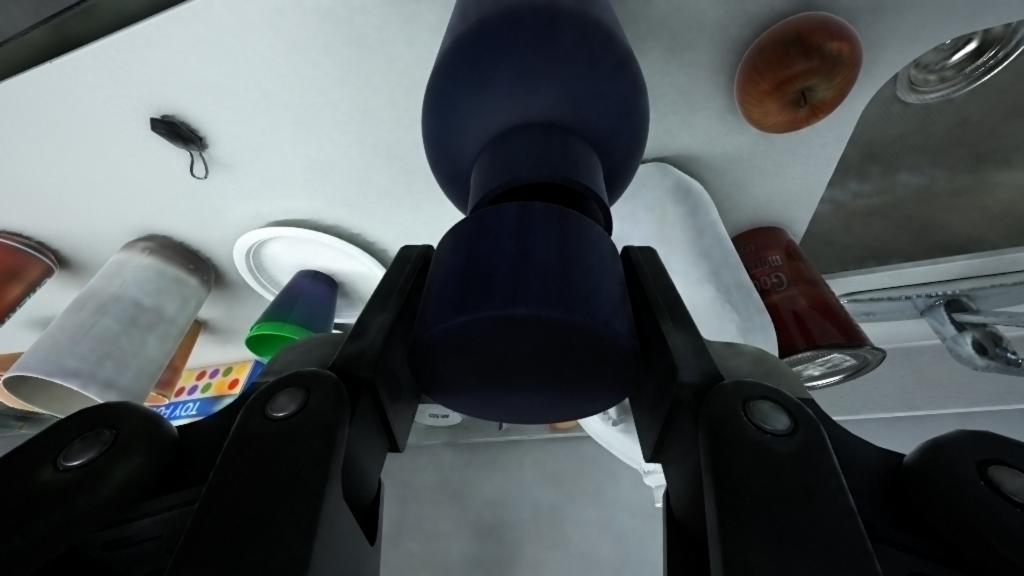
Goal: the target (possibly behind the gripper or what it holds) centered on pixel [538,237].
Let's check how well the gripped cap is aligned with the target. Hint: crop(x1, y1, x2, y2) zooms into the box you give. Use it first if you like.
crop(380, 100, 690, 410)
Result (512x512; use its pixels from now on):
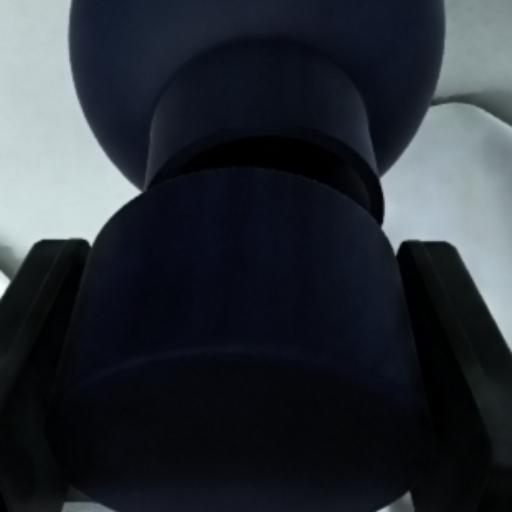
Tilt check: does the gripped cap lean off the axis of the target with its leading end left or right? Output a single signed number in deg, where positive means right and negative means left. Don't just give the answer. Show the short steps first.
Leading end at x=240, y=292
20 mm back along its center line: x=236, y=417
If it were straight, that would be at x=241, y=422
The difference has a component of 4.0 px left
At about 8.48 px/mm, that's 4.0 / 8.48 = 0.5 mm
Its rear end leans asin(0.5 / 20) = 1° that way, so its leading end points right
So: 1
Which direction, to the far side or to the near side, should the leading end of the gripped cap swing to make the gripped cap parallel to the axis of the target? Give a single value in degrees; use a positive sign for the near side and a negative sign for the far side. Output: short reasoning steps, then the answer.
If it were straight, the gripped cap would be seen about 51° from end-on
It's seen about 47° from end-on
Its rear end leans 51 - 47 = 4° to the near side, so its leading end points to the far side
So: 4
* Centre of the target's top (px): x=261, y=226
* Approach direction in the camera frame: [0.02, -0.79, 0.61]
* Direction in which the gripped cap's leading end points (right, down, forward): [0.04, -0.75, 0.66]
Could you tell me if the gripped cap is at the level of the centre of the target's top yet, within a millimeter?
No
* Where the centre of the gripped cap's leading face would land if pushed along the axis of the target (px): x=239, y=226
